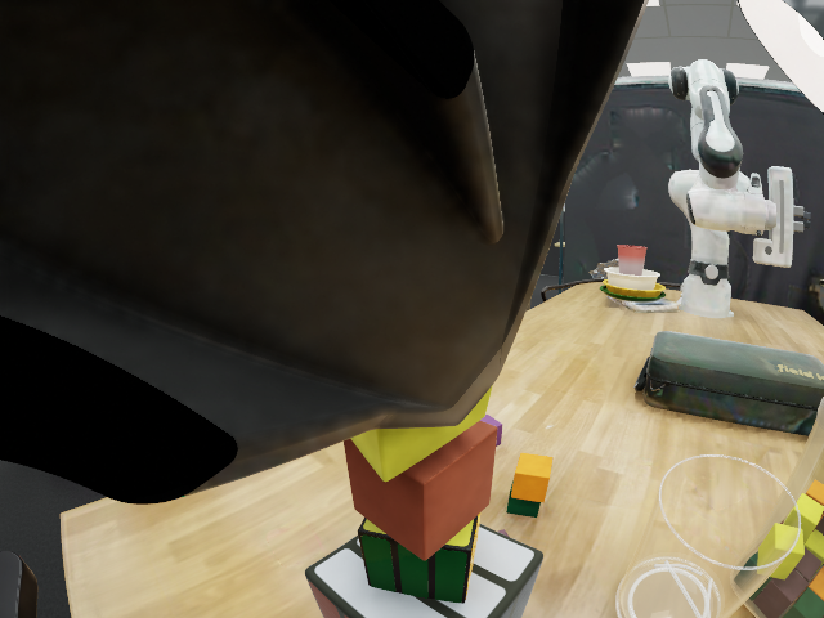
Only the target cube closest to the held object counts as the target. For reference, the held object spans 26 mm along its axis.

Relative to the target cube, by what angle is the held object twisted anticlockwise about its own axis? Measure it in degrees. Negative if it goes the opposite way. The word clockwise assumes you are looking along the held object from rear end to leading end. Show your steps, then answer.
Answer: Across its leading end, its midline runs from (349,437) to (446,381)
Matched to the target cube, that would run from (354,444) to (440,376)
So it's rolled about 9° clockwise
=> -9

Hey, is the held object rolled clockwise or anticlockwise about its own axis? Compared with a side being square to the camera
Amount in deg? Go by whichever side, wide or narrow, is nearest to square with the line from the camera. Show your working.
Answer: Across its leading end, its midline runs from (349,437) to (446,381)
Square to the camera, that would run from (341,409) to (460,406)
So it's rolled about 34° anticlockwise
=> Anticlockwise, 34°

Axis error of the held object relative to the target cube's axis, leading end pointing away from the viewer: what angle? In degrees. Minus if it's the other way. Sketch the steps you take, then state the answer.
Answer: If it were straight, the held object would be seen about 60° from end-on
It's seen about 37° from end-on
Its rear end leans 60 - 37 = 23° toward the viewer, so its leading end points away from the viewer
=> 23

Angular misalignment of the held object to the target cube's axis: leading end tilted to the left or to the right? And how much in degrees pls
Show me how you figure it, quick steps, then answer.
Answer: Leading end at (400,408)
10 mm back along its center line: (400,377)
If it were straight, that would be at (398,365)
The difference has a component of 1.3 px to the right
At about 5.08 px/mm, that's 1.3 / 5.08 = 0.3 mm
Its rear end leans asin(0.3 / 10) = 2° that way, so its leading end points to the left
=> Left, 2°

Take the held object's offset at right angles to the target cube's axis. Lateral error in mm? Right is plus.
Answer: -4.0 mm

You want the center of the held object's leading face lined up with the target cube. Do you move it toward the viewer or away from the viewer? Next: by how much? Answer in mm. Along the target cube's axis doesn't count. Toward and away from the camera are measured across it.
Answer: Away, 1.9 mm

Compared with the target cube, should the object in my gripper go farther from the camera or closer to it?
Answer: It should go farther from the camera.

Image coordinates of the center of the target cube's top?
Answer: (420,431)

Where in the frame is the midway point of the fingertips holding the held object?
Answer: (423,347)

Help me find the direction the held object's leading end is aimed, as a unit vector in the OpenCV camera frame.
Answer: [0.00, 0.80, 0.60]

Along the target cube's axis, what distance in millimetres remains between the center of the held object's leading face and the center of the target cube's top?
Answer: 7.2 mm

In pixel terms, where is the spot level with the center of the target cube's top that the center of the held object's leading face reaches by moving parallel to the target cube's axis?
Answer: (402,436)

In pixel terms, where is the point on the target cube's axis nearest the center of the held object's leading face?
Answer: (419,403)

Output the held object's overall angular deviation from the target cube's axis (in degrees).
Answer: 23°
